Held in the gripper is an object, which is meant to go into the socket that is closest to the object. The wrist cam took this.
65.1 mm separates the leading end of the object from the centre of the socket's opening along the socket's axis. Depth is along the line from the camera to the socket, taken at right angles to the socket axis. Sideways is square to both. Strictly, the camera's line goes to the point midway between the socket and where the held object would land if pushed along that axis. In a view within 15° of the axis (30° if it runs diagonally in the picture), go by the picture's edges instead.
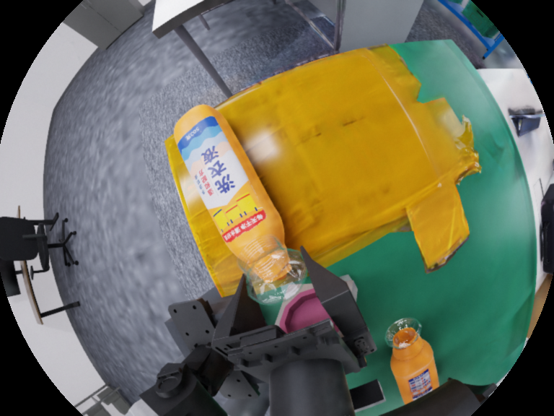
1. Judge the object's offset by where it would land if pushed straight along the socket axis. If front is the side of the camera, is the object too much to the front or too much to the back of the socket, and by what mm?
Too much to the back, 14 mm.

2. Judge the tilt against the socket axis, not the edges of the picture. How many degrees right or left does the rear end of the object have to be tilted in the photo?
3.4° left.
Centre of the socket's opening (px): (310, 317)
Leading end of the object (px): (279, 279)
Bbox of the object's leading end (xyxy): [253, 256, 308, 305]
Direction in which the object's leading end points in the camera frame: [0.47, 0.78, 0.41]
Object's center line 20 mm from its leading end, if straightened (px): (268, 267)
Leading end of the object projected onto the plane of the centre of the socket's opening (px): (307, 307)
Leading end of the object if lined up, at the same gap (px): (281, 290)
